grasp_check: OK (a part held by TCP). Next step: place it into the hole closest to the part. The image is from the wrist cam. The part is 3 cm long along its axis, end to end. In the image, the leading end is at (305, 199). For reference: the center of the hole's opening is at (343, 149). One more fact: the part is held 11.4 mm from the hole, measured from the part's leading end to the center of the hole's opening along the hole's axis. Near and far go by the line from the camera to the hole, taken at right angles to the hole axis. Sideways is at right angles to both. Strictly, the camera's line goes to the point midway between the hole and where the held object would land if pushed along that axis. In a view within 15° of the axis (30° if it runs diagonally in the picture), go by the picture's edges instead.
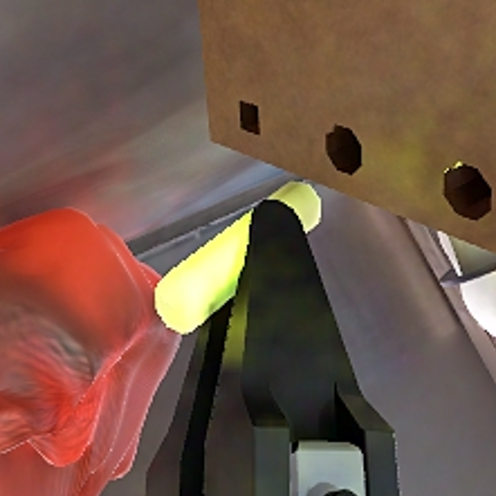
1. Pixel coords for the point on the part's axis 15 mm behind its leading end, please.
(244, 248)

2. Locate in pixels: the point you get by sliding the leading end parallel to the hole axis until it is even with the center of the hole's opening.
(354, 178)

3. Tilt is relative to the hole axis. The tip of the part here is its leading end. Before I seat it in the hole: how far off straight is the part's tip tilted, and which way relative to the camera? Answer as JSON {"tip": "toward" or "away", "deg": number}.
{"tip": "away", "deg": 5}

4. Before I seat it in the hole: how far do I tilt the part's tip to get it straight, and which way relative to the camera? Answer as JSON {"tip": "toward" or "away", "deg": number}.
{"tip": "toward", "deg": 5}
